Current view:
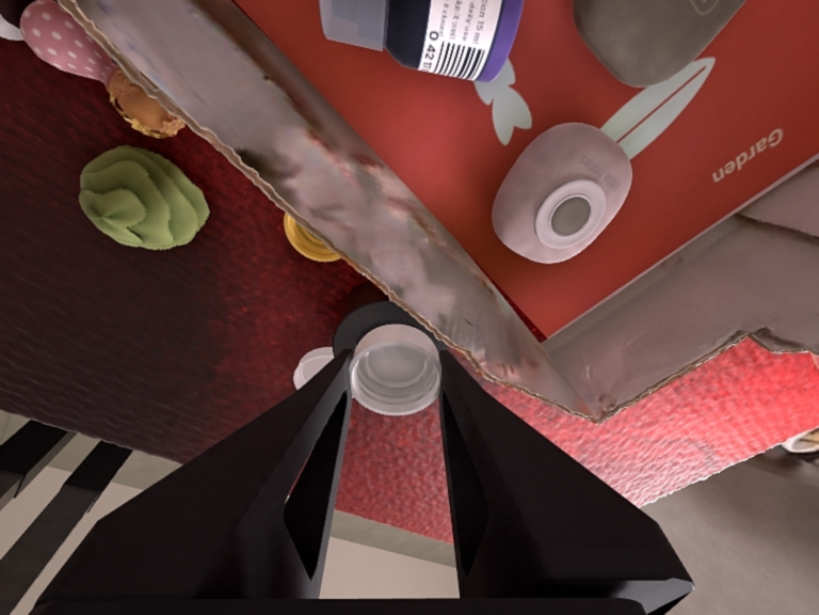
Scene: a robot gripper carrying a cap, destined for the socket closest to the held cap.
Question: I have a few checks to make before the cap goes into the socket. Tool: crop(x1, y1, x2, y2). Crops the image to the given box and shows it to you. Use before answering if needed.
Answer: crop(270, 140, 520, 390)
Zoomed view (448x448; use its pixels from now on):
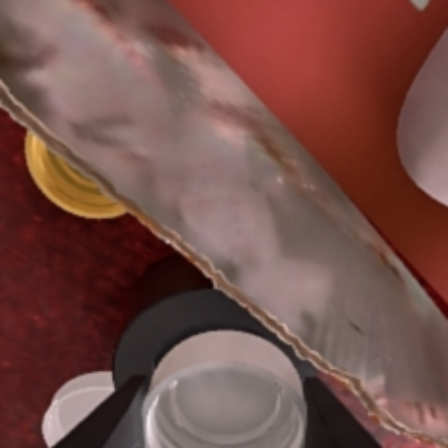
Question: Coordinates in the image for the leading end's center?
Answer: (226, 391)
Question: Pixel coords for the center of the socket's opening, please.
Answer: (217, 375)
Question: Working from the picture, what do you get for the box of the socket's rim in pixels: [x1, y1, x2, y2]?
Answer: [151, 322, 281, 422]
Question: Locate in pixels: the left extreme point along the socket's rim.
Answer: (152, 380)
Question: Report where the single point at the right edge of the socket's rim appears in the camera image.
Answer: (281, 370)
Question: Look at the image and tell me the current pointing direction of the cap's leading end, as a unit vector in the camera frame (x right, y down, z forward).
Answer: [-0.01, -0.46, 0.89]
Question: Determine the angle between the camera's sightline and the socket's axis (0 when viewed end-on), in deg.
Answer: 40°
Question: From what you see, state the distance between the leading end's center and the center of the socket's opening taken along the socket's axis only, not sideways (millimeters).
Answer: 31.7 mm
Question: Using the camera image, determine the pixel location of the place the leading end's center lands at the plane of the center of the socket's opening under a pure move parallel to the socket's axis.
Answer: (220, 312)
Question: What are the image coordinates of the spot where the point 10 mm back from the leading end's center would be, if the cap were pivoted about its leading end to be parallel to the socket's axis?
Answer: (229, 423)
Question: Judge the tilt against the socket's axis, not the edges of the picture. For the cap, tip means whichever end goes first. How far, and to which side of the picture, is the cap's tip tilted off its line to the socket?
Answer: 4° to the right
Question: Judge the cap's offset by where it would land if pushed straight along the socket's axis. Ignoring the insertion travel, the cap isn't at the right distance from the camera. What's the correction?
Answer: Move it farther from the camera.
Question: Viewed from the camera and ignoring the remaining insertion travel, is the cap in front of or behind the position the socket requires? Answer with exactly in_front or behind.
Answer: in_front
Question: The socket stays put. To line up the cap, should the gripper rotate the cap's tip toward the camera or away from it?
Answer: Rotate the tip 5° toward the camera.
